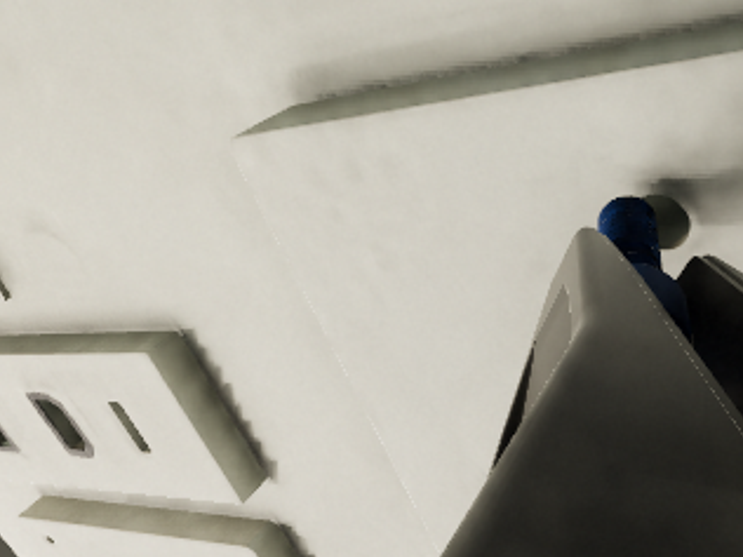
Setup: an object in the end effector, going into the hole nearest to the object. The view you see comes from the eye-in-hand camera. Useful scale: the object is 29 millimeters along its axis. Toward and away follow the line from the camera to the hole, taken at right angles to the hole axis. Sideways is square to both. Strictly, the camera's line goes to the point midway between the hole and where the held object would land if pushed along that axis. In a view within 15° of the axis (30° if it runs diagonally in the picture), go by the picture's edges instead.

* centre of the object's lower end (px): [626, 219]
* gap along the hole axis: 4 mm
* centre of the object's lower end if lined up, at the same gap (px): [651, 235]
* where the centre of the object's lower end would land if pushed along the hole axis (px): [635, 207]
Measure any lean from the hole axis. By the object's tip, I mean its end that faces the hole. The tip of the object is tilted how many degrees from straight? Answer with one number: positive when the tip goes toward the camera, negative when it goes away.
-11.7°
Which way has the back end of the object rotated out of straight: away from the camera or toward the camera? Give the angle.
Toward the camera, 11.7°
